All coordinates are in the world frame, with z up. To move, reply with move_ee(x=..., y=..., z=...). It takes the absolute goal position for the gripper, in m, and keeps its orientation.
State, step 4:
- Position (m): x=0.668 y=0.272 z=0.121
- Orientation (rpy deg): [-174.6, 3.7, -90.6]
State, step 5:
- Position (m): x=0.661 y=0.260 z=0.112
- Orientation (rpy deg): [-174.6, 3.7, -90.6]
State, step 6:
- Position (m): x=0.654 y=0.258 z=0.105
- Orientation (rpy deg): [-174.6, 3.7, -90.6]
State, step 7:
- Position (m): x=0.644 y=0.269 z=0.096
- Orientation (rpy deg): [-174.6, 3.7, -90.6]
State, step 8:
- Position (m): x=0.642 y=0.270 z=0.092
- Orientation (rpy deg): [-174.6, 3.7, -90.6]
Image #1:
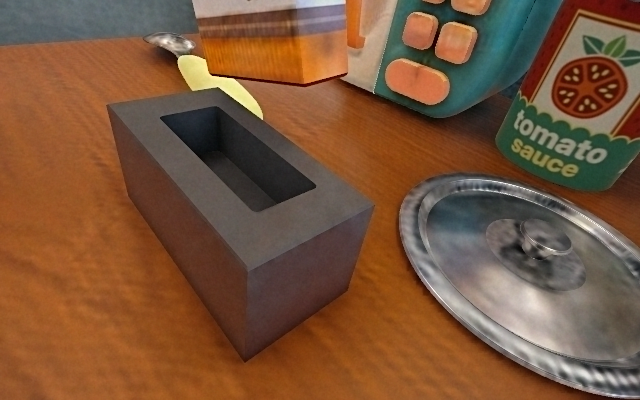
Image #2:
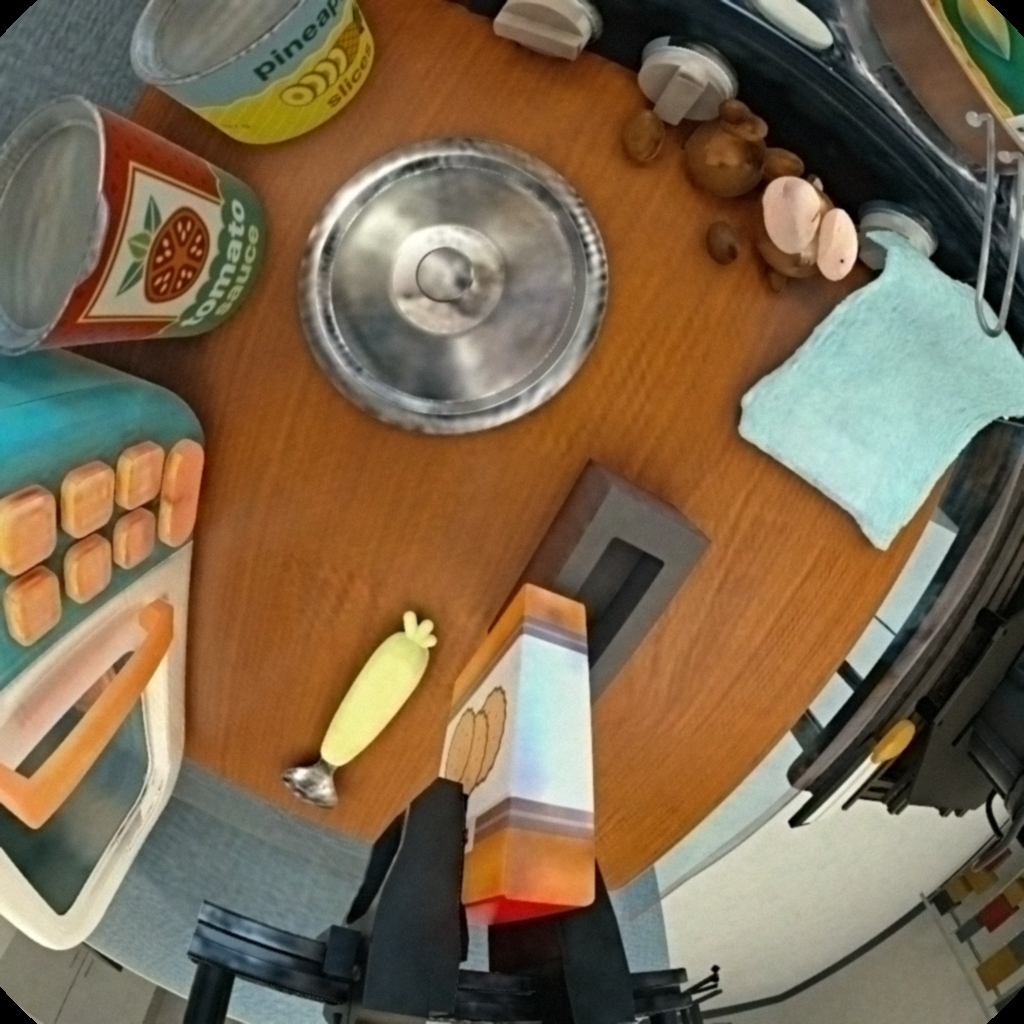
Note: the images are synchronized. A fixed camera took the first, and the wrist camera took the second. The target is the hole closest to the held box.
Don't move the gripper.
move_ee(x=0.642, y=0.270, z=0.092)

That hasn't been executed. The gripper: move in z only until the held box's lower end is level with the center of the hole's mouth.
move_ee(x=0.642, y=0.270, z=0.079)

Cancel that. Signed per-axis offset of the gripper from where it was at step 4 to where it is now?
x=-0.026 y=-0.002 z=-0.029
